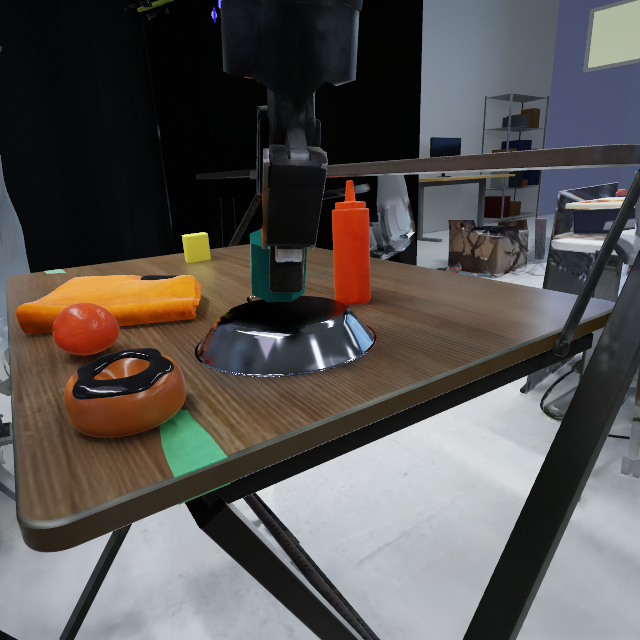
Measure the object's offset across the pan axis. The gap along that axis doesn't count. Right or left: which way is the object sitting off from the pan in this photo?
left
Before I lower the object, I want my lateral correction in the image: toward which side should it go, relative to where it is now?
The right.
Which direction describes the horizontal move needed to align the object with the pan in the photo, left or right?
Right
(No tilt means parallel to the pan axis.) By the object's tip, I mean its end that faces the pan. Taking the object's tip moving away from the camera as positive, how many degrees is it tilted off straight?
16°
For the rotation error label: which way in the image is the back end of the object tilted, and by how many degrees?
Right, 5°
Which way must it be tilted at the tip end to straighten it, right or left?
right
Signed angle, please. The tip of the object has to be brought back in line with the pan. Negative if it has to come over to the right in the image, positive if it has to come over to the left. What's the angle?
-5°
